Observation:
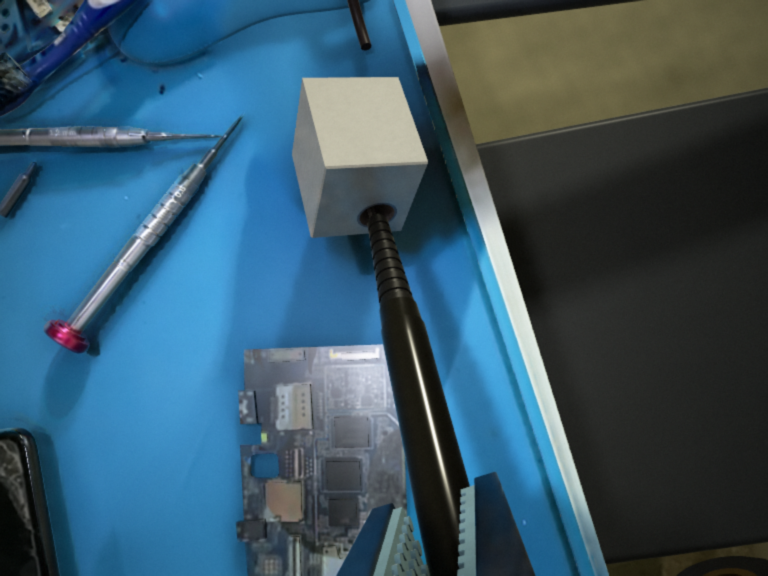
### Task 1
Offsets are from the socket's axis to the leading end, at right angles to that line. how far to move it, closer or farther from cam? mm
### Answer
farther, 2.6 mm
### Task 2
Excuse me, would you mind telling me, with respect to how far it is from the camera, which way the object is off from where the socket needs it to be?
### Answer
Too near the camera
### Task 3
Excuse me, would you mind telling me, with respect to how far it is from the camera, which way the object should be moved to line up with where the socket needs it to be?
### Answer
Farther from the camera
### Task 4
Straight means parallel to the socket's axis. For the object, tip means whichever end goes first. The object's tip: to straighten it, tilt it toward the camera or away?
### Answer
Toward, by 12.5°.
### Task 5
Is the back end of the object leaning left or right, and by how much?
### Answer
Left, 2.0°
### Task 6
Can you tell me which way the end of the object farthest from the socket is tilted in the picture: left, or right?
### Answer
Left
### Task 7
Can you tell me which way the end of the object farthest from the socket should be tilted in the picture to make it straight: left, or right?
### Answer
Right
